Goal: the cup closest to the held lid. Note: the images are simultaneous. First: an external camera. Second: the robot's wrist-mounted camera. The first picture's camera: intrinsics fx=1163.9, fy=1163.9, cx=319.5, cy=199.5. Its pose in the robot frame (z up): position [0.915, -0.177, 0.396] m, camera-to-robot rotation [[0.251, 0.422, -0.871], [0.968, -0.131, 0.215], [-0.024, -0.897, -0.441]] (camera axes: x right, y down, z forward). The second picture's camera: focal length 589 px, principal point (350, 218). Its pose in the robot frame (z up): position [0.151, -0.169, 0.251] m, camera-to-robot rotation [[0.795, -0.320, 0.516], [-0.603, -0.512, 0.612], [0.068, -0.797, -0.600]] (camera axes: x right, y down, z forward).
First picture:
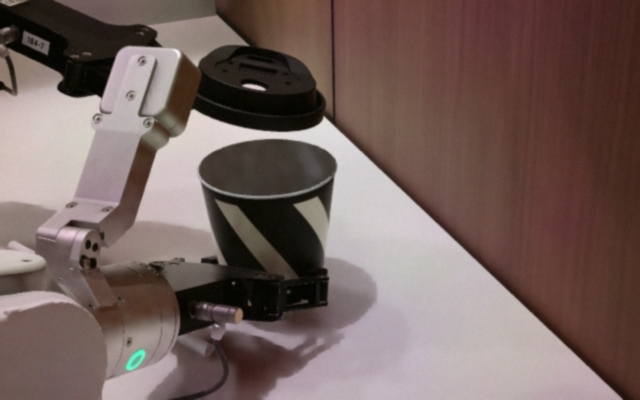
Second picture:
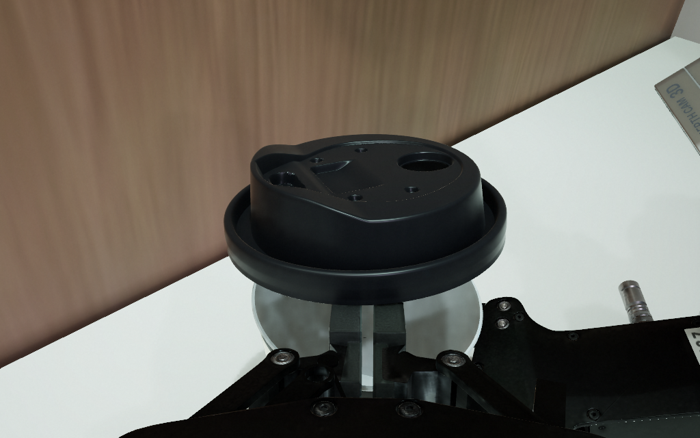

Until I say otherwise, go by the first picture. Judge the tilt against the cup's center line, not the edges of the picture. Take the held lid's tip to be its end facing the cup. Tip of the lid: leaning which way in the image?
Left
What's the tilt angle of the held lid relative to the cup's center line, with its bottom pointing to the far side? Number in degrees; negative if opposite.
-1
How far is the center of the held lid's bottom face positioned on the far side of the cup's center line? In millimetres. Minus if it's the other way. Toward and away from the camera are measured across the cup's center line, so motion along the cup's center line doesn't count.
8.7
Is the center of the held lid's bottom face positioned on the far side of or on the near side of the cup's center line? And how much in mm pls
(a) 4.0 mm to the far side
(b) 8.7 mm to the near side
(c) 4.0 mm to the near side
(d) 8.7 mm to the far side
d
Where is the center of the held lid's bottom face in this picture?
(252, 102)
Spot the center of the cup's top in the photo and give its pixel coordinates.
(267, 166)
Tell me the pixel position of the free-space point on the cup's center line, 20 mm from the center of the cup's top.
(265, 136)
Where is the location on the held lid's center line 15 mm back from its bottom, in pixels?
(256, 80)
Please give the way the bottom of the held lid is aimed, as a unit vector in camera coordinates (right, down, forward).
[-0.19, 0.89, 0.41]
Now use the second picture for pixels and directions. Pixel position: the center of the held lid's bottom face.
(364, 227)
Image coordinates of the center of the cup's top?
(367, 293)
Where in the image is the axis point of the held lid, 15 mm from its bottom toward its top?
(363, 185)
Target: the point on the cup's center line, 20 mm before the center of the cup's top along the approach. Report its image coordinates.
(372, 253)
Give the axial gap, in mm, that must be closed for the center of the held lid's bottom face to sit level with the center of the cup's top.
39.4 mm
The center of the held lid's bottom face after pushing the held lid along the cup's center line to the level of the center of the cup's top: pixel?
(355, 311)
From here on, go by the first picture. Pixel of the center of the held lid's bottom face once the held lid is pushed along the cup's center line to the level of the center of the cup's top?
(255, 161)
